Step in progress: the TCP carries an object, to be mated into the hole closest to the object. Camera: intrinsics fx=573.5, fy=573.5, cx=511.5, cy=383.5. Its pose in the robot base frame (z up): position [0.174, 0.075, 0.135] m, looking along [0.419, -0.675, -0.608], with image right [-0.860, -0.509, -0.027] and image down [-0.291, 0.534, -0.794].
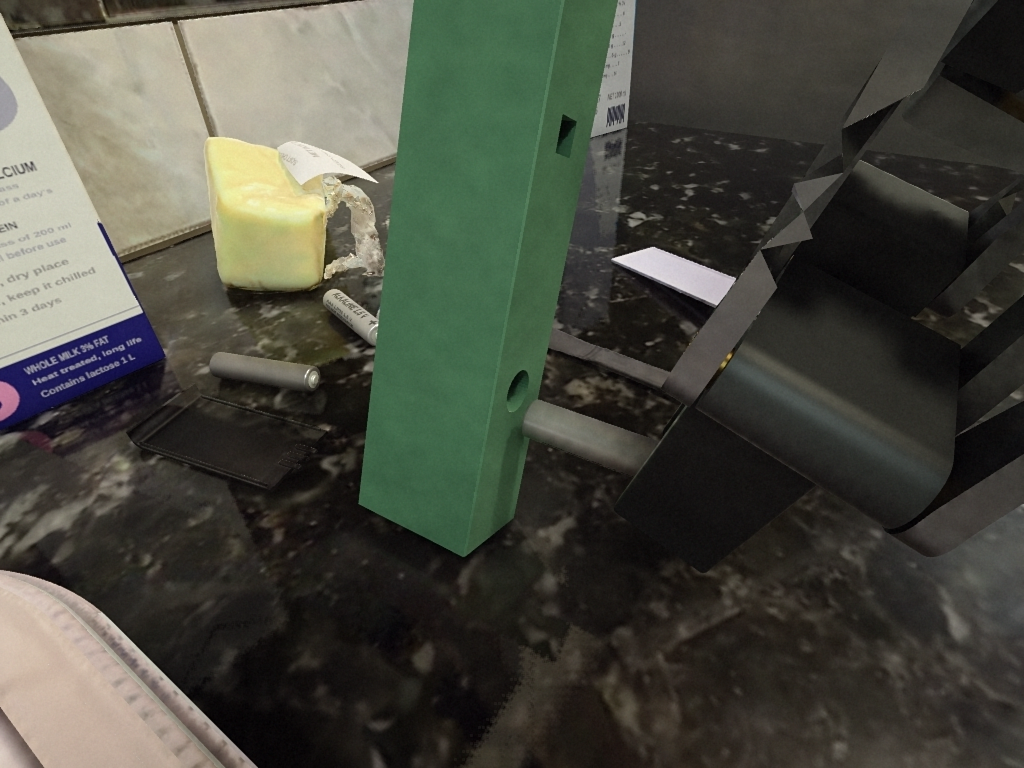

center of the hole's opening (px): (517,391)
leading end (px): (529,417)
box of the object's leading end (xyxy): [519, 398, 538, 435]
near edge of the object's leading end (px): (522,414)
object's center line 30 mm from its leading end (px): (639,457)
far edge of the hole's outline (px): (526,394)
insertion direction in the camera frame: [-0.86, -0.29, 0.42]
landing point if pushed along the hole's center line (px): (518,413)
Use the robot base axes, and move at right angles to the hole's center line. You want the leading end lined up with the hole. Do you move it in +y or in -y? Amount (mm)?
0 mm
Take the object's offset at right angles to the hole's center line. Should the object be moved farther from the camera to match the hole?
No
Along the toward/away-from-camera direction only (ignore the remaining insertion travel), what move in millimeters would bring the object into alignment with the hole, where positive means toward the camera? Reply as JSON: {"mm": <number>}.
{"mm": 5}
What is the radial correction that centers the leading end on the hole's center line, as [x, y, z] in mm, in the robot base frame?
[0.0, 0.1, 7.5]
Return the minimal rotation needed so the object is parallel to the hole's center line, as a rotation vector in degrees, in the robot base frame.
[0, 0, 0]
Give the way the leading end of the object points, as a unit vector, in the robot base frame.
[1.00, 0.00, 0.00]
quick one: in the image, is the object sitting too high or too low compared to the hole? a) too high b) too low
b
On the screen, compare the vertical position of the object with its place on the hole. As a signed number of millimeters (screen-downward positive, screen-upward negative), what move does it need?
-5 mm
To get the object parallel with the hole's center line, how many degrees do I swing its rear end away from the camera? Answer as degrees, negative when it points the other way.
0
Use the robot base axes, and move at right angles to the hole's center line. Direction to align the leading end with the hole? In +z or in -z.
+z
